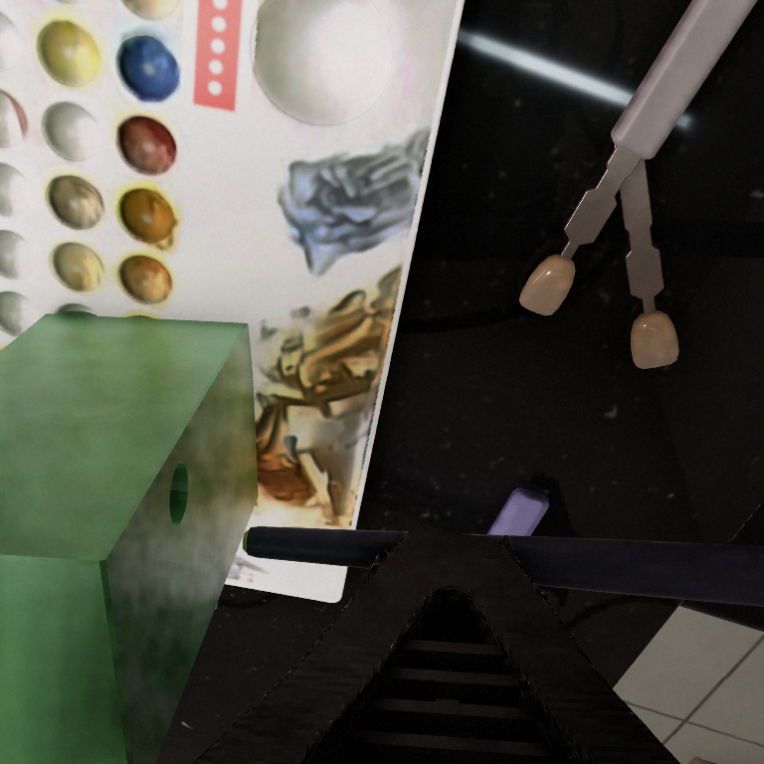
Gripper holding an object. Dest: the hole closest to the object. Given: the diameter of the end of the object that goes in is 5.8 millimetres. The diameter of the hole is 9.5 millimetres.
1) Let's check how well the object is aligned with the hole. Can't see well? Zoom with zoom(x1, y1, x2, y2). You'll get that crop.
zoom(120, 414, 470, 764)
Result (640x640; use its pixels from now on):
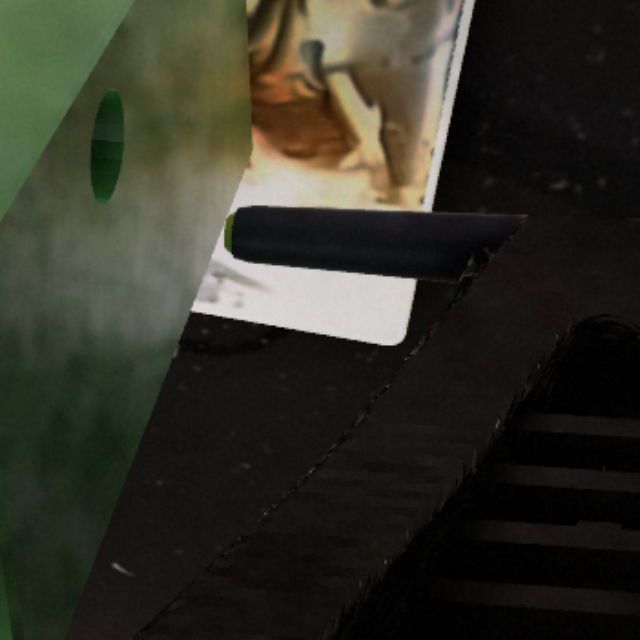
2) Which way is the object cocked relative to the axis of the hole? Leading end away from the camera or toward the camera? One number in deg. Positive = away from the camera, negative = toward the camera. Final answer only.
0.5
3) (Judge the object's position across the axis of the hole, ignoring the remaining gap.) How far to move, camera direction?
7.5 mm toward the camera.
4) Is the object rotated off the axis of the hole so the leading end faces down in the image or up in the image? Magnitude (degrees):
0.2° up
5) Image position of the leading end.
x=227, y=232
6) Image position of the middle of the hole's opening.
x=107, y=146
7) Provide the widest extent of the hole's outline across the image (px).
115
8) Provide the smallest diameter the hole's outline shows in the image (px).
32
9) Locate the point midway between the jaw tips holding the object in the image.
x=607, y=258
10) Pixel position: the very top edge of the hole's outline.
x=113, y=89
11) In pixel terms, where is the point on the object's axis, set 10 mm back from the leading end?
x=342, y=240
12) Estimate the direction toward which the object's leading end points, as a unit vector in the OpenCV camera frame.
[-1.00, -0.05, 0.07]
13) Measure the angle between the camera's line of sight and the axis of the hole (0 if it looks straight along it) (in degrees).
74.0
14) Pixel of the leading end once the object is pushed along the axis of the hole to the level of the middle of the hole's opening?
x=124, y=225
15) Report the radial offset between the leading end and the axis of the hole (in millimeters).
9.9
